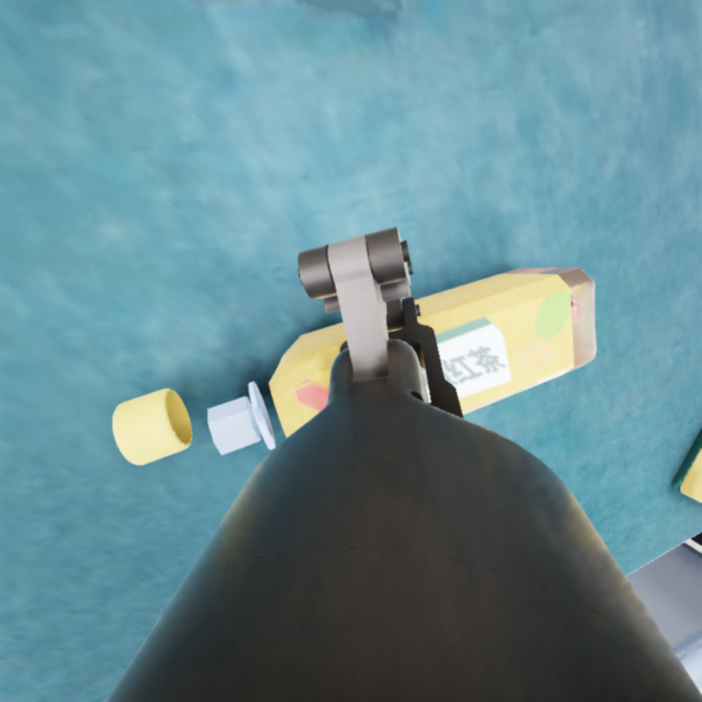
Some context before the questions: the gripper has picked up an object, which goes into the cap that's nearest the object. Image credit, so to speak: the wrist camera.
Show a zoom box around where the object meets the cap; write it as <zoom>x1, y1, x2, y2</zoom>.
<zoom>130, 330, 390, 590</zoom>
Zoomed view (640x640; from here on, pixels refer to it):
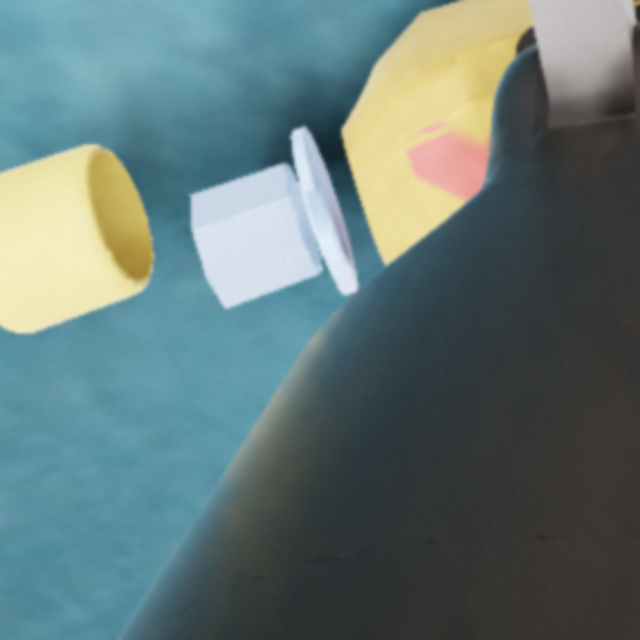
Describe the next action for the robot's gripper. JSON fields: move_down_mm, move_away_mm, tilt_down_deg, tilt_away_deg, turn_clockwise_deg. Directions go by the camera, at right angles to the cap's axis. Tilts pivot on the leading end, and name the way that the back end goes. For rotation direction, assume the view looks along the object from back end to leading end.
{"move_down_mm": -11.9, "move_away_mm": -4.5, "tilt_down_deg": -1, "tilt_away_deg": -1, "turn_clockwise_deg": 0}
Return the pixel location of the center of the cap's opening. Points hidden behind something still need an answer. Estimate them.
(122, 215)
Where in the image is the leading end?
(213, 249)
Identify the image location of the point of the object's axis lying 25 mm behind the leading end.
(339, 205)
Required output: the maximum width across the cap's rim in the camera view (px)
136
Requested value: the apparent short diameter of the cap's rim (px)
48
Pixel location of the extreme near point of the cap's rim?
(96, 221)
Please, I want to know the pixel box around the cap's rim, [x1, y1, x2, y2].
[89, 150, 151, 281]
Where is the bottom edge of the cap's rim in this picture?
(143, 280)
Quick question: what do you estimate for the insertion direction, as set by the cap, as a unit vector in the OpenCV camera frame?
[-0.93, 0.32, -0.19]
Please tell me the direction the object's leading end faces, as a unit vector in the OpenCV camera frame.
[-0.93, 0.31, -0.21]
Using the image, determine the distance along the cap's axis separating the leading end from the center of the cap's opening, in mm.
12.1
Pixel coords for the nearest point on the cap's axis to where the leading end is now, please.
(188, 192)
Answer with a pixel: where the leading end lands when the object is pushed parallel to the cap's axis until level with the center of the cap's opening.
(149, 272)
